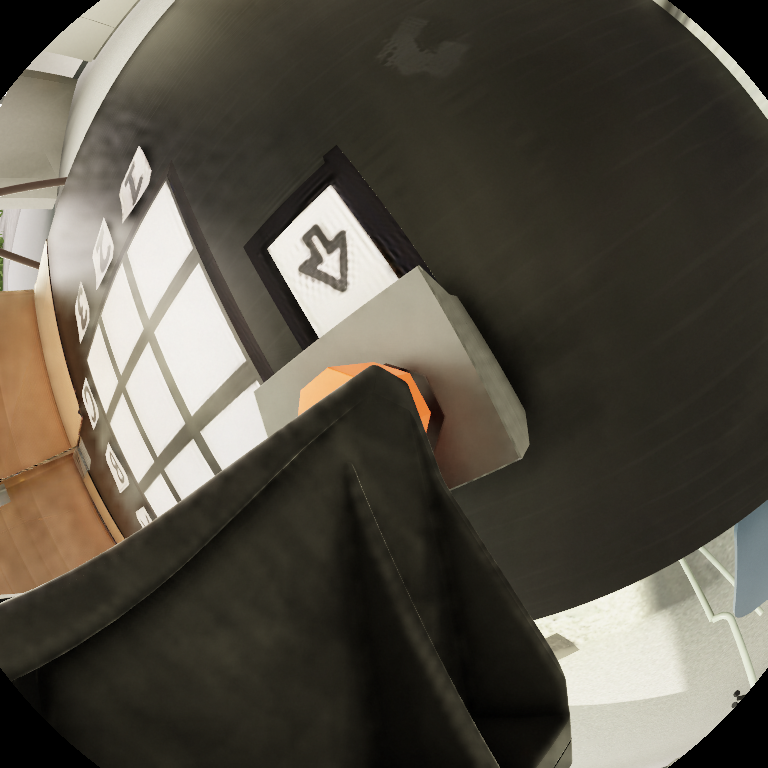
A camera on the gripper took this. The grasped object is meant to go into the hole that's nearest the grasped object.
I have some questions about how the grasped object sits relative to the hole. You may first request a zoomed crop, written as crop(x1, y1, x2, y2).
crop(250, 290, 500, 540)
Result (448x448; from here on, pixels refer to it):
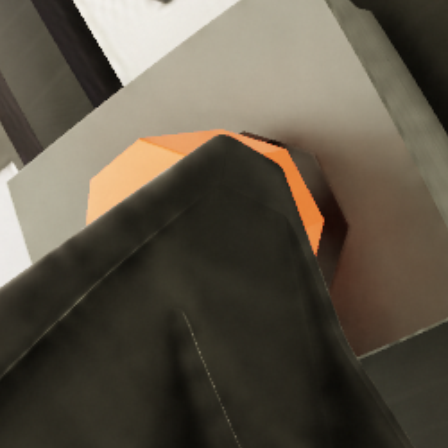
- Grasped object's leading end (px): [237, 225]
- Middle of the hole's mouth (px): [250, 233]
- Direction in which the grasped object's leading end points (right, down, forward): [0.55, -0.12, 0.83]
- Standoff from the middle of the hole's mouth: 3.7 mm
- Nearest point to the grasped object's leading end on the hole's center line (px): [239, 234]
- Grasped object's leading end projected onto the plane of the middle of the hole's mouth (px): [248, 224]

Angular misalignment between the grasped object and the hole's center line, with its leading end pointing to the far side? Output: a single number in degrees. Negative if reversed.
-6
